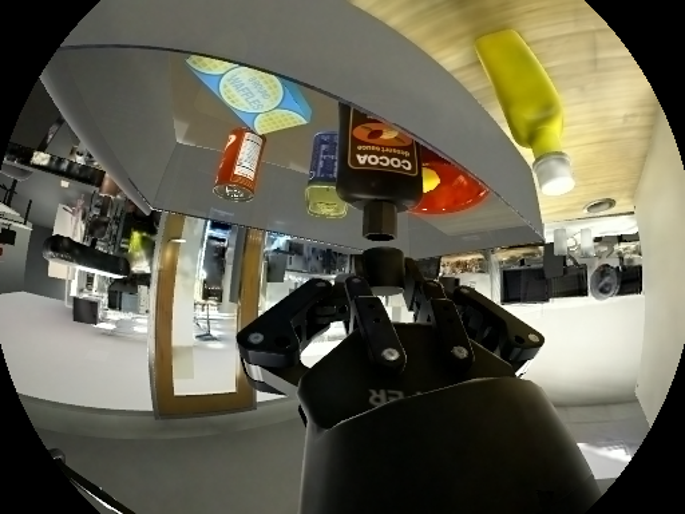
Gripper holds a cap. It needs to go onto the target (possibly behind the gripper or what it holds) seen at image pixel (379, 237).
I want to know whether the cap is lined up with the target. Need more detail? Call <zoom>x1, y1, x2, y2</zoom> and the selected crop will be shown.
<zoom>330, 180, 470, 320</zoom>
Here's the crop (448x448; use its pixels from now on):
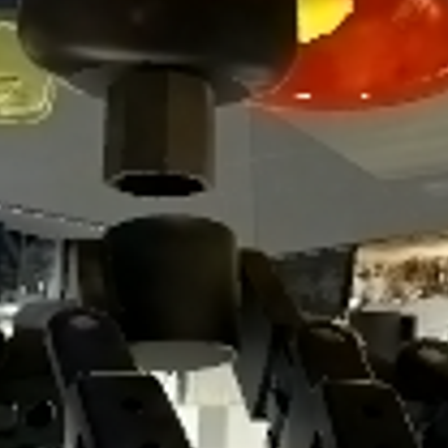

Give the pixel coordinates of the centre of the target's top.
(158, 186)

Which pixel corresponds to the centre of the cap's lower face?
(168, 241)

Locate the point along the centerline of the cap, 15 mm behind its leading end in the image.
(168, 306)

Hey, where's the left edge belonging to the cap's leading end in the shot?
(98, 241)

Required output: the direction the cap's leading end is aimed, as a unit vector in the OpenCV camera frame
[0.06, -0.93, 0.36]

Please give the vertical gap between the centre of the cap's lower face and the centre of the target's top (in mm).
13.1

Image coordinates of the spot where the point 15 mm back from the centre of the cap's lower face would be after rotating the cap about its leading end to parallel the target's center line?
(165, 309)

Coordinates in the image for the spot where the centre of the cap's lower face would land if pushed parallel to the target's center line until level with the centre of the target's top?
(170, 183)

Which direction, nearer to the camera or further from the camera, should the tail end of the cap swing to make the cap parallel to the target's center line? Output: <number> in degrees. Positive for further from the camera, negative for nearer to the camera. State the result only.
11

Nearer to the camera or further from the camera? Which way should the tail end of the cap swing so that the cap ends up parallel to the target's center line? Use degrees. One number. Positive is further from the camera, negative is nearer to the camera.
11

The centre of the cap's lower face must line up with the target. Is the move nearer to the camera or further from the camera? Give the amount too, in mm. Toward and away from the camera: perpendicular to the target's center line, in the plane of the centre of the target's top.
Hard to tell from this view: probably between 3.0 mm nearer and 13.0 mm further. A closer look or another angle would help.
